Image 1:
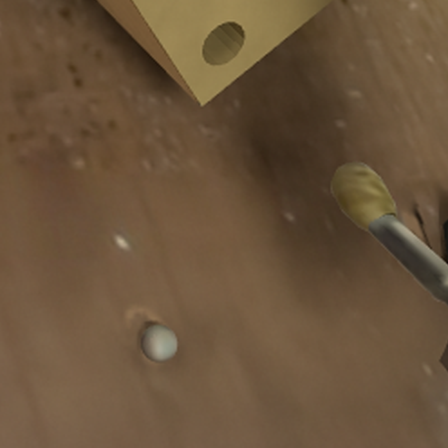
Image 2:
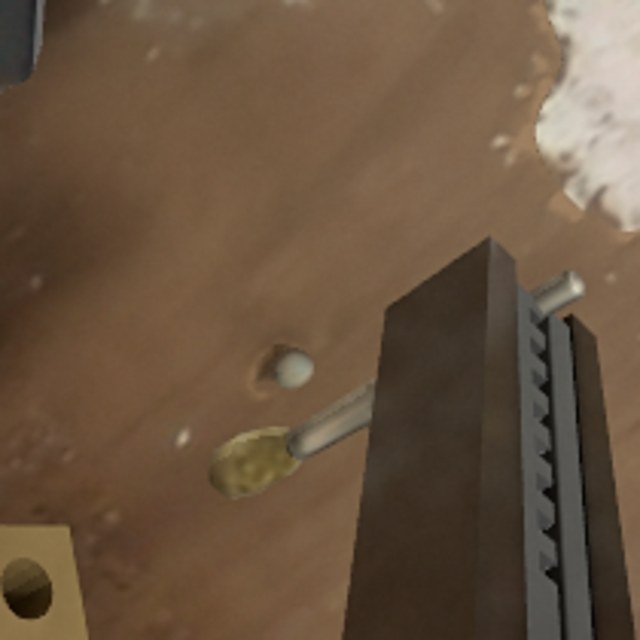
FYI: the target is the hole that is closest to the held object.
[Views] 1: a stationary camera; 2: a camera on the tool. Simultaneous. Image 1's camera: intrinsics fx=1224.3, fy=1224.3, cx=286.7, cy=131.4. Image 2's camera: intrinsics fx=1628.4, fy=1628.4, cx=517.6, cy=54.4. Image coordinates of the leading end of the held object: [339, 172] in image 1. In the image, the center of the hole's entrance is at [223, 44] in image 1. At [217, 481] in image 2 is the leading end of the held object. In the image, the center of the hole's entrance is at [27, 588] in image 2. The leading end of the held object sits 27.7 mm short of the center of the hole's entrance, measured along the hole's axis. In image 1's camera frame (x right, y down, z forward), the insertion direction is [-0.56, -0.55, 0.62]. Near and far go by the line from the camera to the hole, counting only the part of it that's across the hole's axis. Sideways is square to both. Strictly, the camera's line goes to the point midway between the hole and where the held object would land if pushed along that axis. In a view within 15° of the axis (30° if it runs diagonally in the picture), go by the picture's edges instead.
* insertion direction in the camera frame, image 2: [-0.76, 0.50, 0.41]
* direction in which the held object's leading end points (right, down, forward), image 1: [-0.56, -0.55, 0.62]
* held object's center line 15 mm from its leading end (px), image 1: [419, 249]

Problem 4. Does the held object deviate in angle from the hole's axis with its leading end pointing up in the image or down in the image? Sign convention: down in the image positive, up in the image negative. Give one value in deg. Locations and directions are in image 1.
-0.2
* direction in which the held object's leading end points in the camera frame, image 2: [-0.76, 0.51, 0.41]
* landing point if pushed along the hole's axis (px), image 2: [38, 584]
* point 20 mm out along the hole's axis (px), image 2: [154, 515]
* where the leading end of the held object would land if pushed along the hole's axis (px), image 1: [215, 53]

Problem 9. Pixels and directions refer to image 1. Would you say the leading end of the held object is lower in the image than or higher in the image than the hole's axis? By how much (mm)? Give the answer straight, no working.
lower, 1.6 mm
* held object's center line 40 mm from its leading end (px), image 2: [526, 301]
